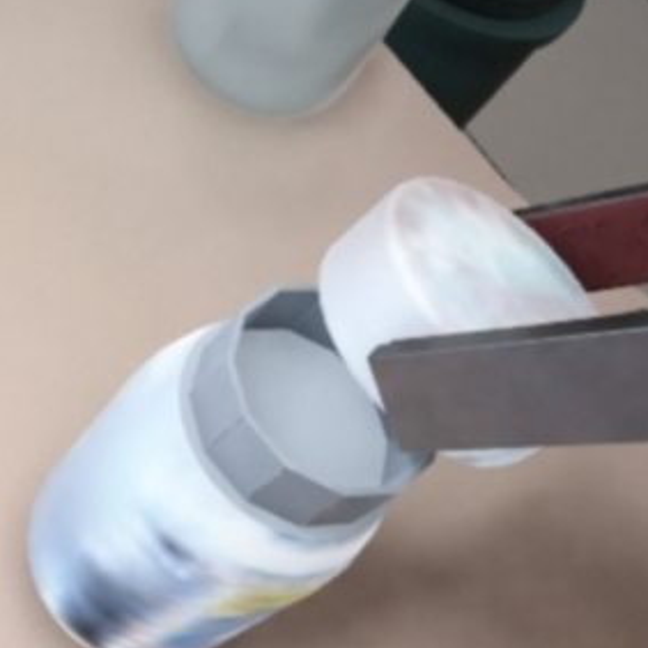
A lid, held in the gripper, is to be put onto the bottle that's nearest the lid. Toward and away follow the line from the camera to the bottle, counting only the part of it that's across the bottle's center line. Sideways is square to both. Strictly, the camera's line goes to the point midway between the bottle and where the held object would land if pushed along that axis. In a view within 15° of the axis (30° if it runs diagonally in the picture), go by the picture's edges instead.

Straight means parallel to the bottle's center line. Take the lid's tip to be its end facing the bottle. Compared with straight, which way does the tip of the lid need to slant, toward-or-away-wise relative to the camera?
Away from the camera

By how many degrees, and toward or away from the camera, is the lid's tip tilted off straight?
12.4 degrees, toward the camera.

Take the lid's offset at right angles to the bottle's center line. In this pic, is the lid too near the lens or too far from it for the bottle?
Too far

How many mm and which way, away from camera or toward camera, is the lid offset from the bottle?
14 mm away from the camera.
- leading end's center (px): (426, 347)
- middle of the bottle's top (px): (336, 385)
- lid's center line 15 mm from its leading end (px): (485, 302)
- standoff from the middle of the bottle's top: 1.0 cm
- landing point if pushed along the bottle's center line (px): (395, 371)
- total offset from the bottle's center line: 1.5 cm
